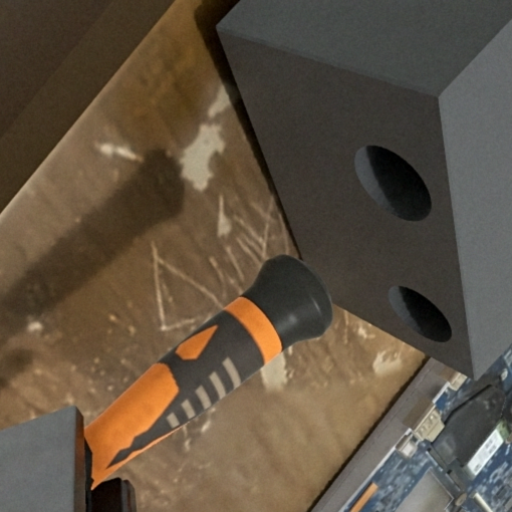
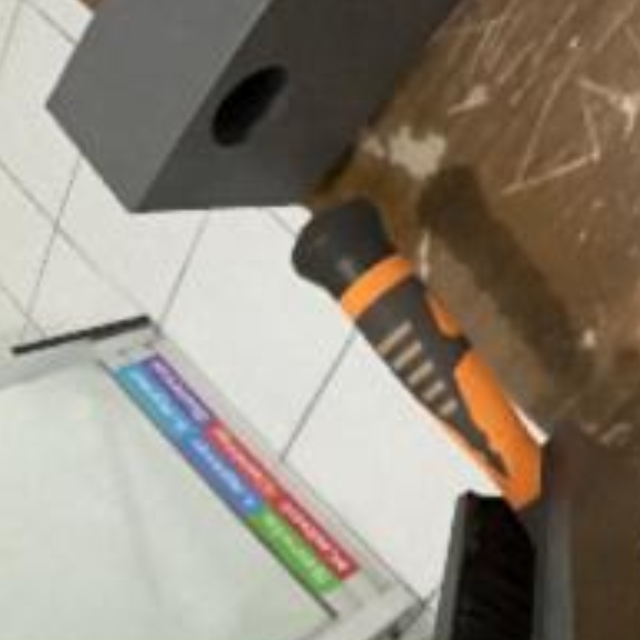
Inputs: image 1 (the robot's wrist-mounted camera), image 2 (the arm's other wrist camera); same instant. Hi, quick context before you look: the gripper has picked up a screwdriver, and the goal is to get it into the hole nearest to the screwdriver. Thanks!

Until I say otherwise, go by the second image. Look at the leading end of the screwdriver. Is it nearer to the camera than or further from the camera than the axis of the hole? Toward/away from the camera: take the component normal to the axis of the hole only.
Nearer

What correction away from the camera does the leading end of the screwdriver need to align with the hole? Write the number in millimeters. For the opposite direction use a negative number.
3.8

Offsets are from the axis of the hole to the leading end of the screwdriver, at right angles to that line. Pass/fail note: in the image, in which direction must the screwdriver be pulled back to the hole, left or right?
Right

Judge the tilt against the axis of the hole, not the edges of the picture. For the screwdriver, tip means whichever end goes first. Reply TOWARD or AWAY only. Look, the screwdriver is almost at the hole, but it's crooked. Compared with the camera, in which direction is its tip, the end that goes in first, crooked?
TOWARD
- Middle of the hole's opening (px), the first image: [392, 184]
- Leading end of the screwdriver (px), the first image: [316, 280]
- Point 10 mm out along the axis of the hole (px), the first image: [362, 215]
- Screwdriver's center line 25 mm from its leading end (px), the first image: [228, 349]
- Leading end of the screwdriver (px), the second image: [318, 215]
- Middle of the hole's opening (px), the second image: [253, 107]
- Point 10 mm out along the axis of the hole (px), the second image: [281, 137]
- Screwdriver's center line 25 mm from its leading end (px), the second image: [398, 315]
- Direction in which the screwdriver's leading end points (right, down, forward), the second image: [-0.62, -0.78, 0.01]
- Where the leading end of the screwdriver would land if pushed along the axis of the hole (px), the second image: [228, 117]
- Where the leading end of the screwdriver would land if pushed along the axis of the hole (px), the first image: [409, 181]
